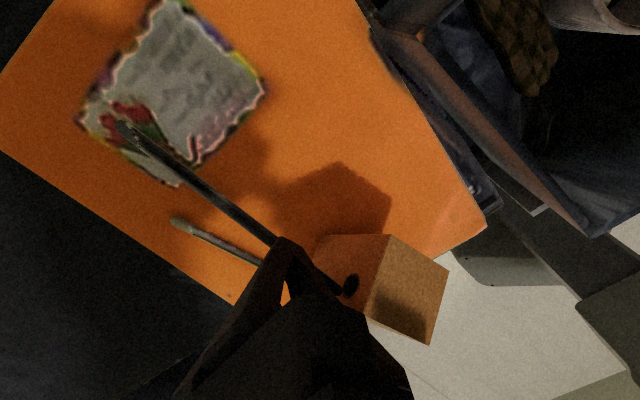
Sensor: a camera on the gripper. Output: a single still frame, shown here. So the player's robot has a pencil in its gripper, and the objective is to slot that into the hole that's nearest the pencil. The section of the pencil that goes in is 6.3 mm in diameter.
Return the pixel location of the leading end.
(340, 293)
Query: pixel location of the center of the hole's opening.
(350, 285)
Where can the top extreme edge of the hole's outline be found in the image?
(355, 274)
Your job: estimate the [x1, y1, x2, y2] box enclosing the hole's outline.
[343, 274, 358, 296]
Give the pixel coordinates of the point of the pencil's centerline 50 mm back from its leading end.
(264, 234)
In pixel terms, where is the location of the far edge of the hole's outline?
(344, 282)
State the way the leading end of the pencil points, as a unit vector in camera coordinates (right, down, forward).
[0.77, 0.62, 0.15]
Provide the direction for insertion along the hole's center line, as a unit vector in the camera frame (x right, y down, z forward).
[0.79, 0.49, 0.37]
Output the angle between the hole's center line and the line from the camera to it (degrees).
56°
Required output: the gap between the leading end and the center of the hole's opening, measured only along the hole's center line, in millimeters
2.4 mm
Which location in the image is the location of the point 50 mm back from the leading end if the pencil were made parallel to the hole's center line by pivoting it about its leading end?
(257, 252)
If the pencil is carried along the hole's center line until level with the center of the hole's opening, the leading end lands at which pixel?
(344, 294)
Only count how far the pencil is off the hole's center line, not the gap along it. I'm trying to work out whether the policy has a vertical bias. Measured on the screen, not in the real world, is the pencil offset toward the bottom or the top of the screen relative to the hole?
Bottom
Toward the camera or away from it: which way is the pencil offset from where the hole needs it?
Away
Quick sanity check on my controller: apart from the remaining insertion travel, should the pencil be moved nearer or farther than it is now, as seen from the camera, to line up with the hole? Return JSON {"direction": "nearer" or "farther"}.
{"direction": "nearer"}
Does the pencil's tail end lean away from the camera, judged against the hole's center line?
Yes
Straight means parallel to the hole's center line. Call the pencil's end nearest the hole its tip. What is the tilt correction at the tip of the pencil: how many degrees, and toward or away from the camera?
11° away from the camera
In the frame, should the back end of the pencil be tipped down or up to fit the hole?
down
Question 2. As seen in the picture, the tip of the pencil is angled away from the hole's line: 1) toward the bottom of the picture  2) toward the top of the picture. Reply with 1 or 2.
1
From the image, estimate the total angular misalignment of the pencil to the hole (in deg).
15°
